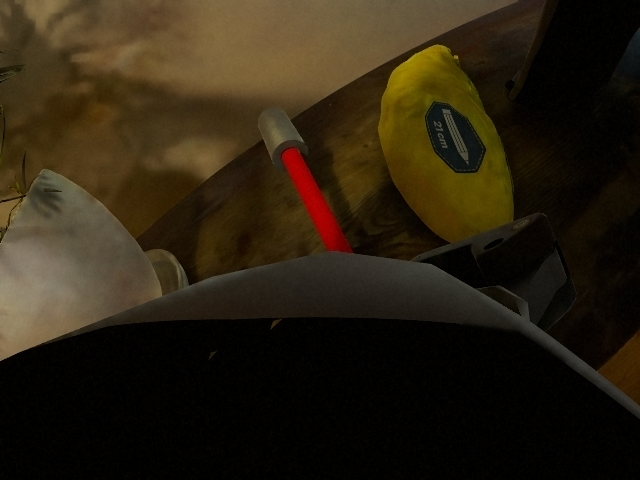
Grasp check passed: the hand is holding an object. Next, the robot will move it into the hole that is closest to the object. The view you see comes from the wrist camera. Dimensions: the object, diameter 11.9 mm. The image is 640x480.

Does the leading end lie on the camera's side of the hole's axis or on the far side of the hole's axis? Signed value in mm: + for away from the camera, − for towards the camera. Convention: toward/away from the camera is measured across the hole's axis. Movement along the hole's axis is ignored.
-5

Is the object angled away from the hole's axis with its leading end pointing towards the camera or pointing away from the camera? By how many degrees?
towards, 21 degrees

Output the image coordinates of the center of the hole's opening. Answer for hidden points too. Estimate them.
[290, 156]

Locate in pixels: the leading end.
[289, 152]

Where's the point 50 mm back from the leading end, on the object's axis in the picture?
[321, 215]

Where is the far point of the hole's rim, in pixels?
[294, 163]

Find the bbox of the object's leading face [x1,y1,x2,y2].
[281, 146, 296, 158]

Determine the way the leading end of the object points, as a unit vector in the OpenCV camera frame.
[-0.42, -0.84, 0.34]

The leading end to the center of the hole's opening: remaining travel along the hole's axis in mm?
2 mm

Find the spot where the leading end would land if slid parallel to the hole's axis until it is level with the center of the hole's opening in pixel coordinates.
[288, 150]

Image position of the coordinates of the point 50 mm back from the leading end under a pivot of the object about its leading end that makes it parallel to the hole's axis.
[312, 197]

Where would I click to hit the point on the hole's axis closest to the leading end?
[291, 157]
